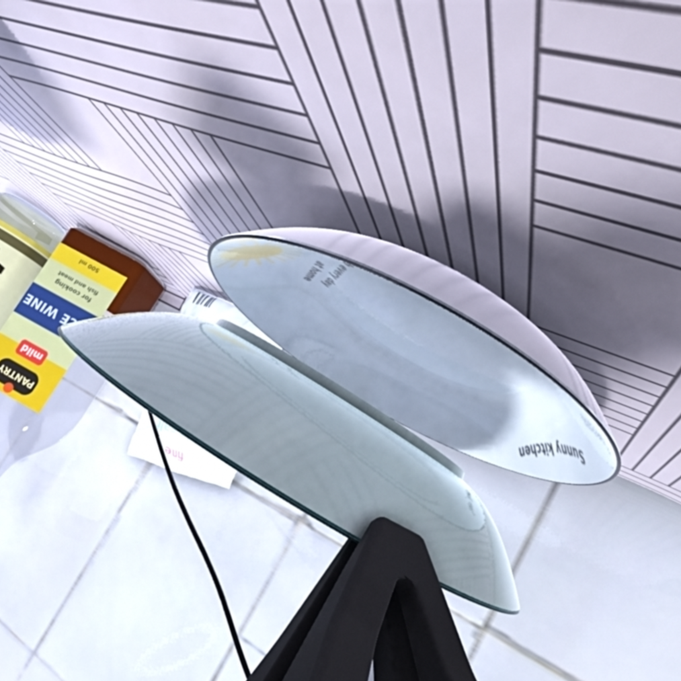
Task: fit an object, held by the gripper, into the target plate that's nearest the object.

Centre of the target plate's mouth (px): x=400, y=381
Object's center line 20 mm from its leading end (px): x=317, y=440
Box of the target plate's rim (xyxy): [212, 240, 613, 483]
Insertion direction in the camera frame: [0.48, -0.87, 0.13]
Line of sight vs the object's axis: 87°
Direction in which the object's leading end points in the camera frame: [0.53, -0.85, 0.02]

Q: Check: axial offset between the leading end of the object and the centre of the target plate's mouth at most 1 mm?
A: No
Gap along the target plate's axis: 24.3 mm
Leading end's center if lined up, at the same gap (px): x=375, y=426
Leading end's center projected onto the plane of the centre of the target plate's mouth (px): x=371, y=349

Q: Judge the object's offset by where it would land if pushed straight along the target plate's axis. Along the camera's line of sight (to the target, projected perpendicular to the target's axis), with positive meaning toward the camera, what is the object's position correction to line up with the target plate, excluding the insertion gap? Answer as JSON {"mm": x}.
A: {"mm": -23.4}

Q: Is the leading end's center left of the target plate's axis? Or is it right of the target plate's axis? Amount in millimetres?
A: 17.8 mm left

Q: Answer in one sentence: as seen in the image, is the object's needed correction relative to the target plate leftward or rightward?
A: Its needed correction is rightward.

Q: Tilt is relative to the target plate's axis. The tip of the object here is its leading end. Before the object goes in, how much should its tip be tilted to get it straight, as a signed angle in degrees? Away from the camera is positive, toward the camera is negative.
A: +6°

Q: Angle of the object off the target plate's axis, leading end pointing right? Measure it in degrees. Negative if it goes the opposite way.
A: 3

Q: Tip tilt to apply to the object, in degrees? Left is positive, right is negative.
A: +3°
